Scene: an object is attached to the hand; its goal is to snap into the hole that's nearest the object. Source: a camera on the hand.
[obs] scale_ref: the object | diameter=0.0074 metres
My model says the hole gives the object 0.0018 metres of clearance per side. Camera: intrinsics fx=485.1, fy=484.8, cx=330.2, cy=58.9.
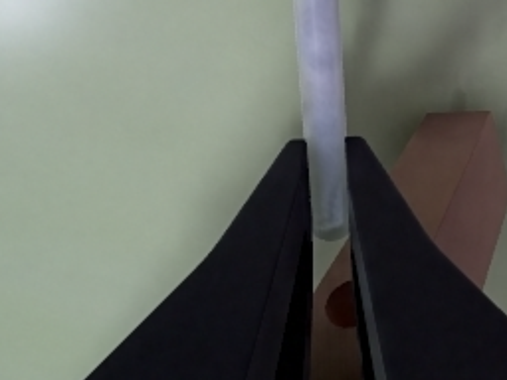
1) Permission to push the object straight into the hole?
No. Swing the object's tail end 16° left, pivoting on its leading end. Shift the object 3 mm closer to the camera. Then push it straight in.
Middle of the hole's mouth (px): (353, 302)
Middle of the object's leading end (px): (331, 233)
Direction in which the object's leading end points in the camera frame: [0.06, 0.97, 0.25]
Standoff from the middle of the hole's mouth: 13 mm
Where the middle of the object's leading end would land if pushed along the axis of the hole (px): (353, 286)
